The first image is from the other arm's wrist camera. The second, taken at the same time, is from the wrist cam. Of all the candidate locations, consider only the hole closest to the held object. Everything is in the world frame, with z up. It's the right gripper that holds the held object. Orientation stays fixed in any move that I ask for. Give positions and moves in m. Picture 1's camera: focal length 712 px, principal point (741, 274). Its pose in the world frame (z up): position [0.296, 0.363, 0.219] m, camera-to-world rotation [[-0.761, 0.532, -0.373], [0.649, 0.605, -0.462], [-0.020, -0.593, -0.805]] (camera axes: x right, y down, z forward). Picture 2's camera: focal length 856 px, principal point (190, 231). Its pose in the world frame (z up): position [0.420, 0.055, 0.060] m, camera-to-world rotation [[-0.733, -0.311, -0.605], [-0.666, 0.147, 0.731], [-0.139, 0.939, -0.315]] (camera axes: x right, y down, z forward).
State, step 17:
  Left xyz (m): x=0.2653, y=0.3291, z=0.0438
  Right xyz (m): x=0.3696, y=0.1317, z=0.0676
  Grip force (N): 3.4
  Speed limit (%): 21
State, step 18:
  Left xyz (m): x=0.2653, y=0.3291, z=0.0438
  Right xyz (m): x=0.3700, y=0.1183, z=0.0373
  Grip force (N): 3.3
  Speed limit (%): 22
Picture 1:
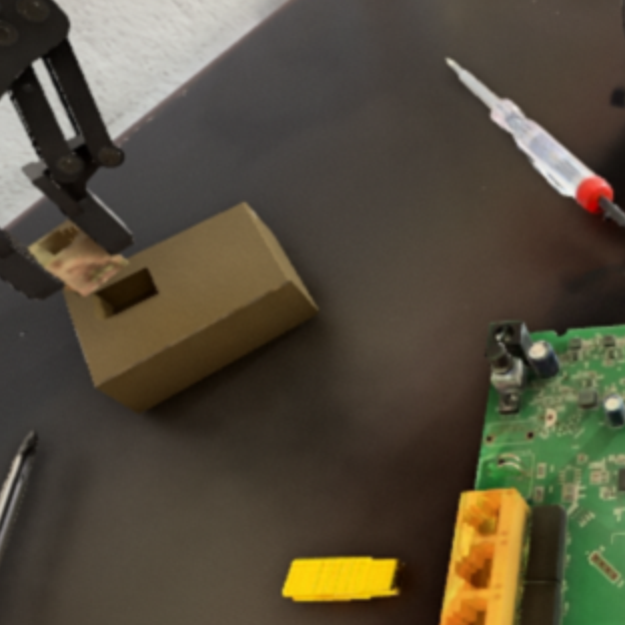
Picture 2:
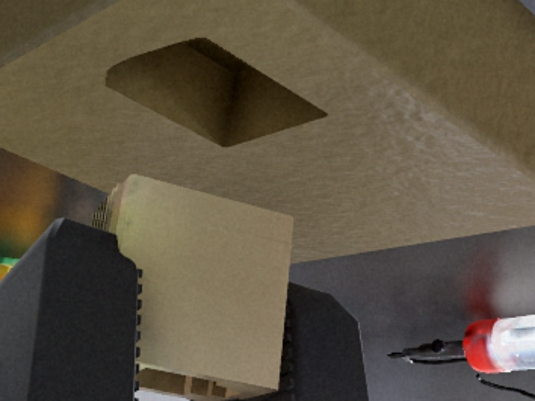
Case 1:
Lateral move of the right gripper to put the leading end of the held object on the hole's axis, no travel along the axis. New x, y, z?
x=0.3697, y=0.1180, z=0.0373
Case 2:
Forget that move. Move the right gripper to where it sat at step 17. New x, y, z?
x=0.3696, y=0.1317, z=0.0676
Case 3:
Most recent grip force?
3.3 N
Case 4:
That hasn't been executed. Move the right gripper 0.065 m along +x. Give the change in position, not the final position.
x=0.0650, y=0.0000, z=0.0000
